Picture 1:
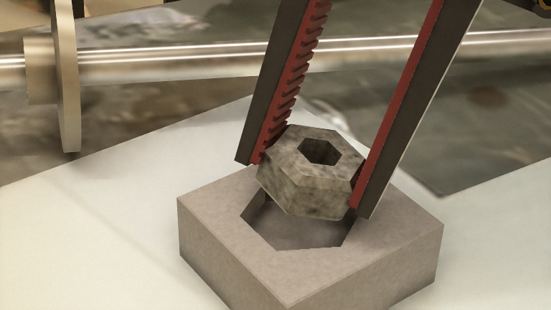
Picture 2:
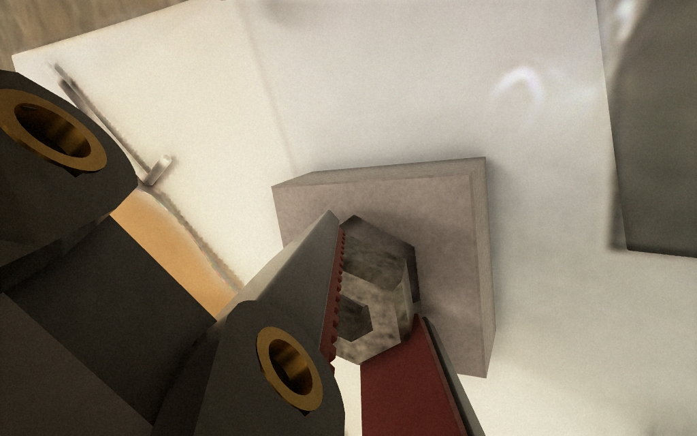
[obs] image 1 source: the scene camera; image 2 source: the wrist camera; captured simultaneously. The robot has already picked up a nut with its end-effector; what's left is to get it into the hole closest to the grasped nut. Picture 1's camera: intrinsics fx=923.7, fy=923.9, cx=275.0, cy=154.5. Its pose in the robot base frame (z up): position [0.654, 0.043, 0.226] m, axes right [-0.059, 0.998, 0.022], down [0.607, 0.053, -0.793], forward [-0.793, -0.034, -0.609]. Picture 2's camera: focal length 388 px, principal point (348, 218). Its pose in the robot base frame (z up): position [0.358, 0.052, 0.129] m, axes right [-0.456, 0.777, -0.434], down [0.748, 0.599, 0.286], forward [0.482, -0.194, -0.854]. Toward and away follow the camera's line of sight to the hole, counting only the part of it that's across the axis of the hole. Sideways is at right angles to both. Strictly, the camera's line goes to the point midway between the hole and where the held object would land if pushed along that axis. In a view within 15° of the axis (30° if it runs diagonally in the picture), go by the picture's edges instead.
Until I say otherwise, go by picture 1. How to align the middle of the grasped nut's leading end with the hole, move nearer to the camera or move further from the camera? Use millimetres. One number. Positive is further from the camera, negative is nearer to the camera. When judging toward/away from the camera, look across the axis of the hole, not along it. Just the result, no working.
-2.0
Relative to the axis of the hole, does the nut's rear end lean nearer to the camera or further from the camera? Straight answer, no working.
further
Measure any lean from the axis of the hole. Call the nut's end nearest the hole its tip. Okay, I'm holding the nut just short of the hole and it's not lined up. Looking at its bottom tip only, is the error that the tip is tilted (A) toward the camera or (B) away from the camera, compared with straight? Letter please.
A
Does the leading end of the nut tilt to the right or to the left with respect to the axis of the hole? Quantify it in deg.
13 deg left
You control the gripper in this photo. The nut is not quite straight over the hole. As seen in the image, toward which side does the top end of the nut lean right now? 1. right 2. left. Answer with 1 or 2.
1
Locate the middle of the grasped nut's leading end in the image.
(306, 189)
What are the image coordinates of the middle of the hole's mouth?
(301, 212)
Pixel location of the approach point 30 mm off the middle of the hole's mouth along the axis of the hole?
(305, 137)
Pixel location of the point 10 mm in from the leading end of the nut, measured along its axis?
(314, 165)
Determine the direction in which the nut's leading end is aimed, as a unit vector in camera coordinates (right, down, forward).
[-0.25, 0.78, 0.57]
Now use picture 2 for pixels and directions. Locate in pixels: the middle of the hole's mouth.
(363, 276)
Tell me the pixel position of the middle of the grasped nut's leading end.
(358, 285)
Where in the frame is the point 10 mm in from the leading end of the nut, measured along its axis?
(350, 305)
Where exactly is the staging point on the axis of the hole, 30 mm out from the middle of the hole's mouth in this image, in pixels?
(313, 327)
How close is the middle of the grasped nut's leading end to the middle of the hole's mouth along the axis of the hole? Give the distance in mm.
7.9 mm
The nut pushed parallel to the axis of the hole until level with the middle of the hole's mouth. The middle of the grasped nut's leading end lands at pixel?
(369, 273)
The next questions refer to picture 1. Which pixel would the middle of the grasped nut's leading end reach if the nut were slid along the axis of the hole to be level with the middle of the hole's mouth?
(305, 208)
